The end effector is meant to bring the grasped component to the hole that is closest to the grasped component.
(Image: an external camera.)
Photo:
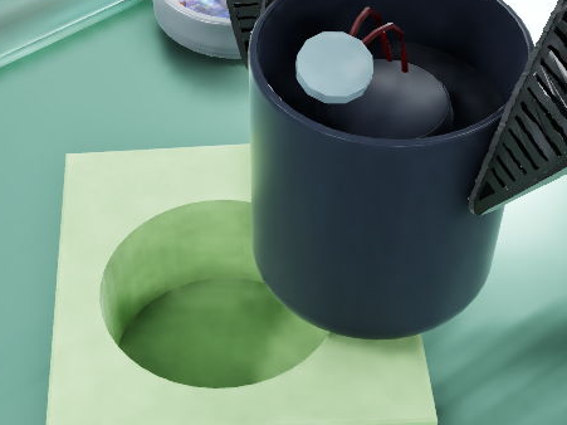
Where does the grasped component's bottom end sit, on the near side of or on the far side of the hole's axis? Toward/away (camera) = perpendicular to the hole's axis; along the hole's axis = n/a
far side
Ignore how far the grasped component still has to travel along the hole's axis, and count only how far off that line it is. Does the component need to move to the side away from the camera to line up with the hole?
No
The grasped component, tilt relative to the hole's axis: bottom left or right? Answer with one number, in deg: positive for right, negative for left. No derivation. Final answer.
0
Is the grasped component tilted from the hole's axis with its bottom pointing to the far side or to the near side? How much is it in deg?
0°
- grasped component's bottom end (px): [369, 248]
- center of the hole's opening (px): [219, 287]
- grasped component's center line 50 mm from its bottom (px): [384, 109]
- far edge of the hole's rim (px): [225, 199]
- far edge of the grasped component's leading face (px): [366, 165]
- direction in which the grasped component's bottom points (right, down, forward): [0.07, 0.66, 0.75]
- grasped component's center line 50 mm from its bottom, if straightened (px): [382, 108]
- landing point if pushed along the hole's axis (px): [369, 254]
